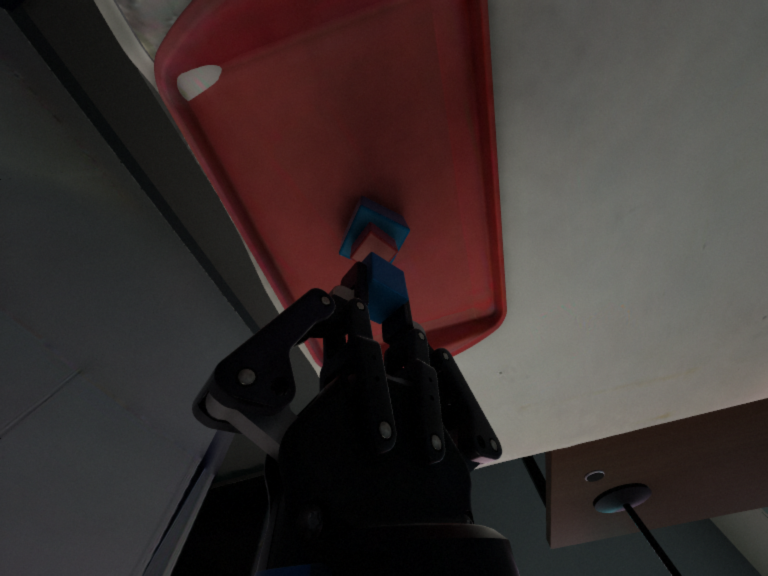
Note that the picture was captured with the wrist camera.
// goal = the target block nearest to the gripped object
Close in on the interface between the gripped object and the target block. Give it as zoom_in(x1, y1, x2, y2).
zoom_in(290, 210, 430, 350)
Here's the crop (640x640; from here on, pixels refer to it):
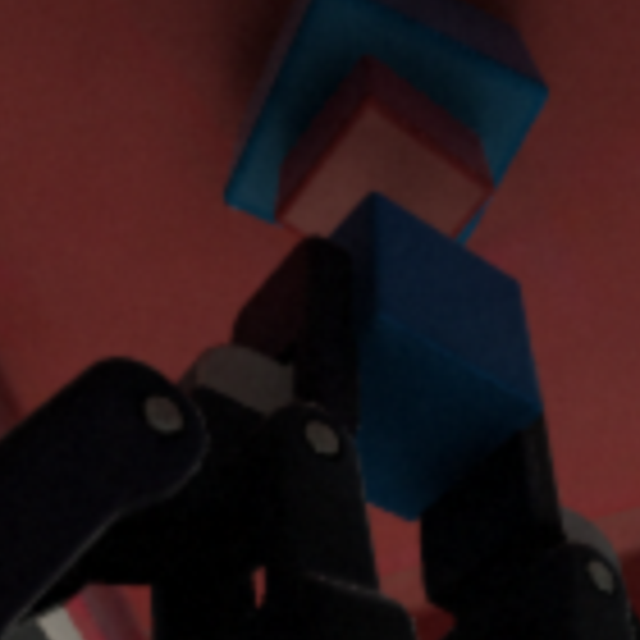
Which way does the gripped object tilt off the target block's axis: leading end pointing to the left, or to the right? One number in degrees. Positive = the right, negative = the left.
+1
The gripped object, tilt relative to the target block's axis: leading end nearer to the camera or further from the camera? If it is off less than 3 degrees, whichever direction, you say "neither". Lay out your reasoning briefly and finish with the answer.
Leading end at (389, 295)
20 mm back along its center line: (394, 385)
If it were straight, that would be at (394, 359)
The difference has a component of 27.6 px further from the camera
At about 6.22 px/mm, that's 27.6 / 6.22 = 4.4 mm
Its rear end leans asin(4.4 / 20) = 13° that way, so its leading end points nearer to the camera
Answer: Nearer
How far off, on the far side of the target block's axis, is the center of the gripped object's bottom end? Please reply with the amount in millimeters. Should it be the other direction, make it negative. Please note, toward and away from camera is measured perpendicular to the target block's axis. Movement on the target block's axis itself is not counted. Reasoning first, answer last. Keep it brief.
Leading end at (389, 295), target block at (384, 205)
Gap along the axis ≈ 35.1 mm
Pushed straight on, it lands at (382, 208)
Its miss has a component of 2.4 px further from the camera
Scale that way ≈ 5.25 px/mm
Offset = 2.4 / 5.25 = 0.5 mm
Answer: +0.5
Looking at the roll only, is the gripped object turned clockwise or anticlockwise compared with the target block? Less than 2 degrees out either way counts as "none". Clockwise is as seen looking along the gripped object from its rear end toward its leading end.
none
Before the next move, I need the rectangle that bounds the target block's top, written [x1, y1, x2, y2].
[270, 93, 499, 307]
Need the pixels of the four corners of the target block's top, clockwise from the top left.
(368, 93), (499, 190), (400, 307), (270, 221)
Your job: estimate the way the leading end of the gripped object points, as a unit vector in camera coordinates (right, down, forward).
[-0.06, -0.67, 0.74]
